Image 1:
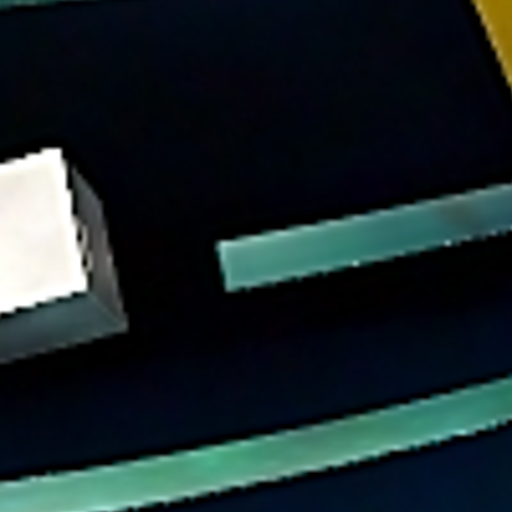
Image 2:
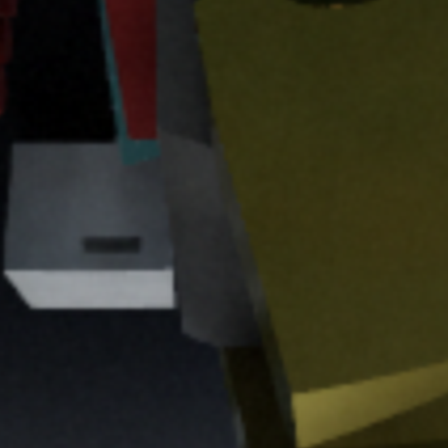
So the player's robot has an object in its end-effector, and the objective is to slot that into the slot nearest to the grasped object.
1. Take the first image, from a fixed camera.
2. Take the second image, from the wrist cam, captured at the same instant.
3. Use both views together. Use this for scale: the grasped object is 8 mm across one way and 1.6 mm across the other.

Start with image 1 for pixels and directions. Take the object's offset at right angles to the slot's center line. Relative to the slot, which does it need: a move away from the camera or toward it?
toward
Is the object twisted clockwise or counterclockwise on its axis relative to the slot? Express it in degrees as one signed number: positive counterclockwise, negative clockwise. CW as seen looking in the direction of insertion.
17
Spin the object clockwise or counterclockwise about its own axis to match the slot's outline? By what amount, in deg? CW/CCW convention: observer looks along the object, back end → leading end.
17° clockwise
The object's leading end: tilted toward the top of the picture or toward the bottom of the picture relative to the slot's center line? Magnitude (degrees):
6° up
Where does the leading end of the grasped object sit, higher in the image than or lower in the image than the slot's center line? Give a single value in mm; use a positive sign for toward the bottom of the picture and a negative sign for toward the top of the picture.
9
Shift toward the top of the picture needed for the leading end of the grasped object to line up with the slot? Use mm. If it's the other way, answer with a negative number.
9
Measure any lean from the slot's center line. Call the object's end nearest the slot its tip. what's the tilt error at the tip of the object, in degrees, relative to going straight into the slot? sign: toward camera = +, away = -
+20°
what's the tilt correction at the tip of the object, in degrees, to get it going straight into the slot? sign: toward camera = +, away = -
-20°
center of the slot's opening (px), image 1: (85, 245)
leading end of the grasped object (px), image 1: (221, 267)
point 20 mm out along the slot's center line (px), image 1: (207, 209)
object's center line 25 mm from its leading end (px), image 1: (366, 238)
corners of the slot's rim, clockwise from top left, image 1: (77, 216), (82, 222), (92, 273), (87, 268)
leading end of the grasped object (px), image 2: (150, 154)
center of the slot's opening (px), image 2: (110, 245)
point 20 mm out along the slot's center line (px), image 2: (101, 211)
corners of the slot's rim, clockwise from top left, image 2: (80, 237), (141, 236), (141, 252), (79, 252)
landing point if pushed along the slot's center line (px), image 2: (153, 192)
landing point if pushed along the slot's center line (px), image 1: (109, 299)
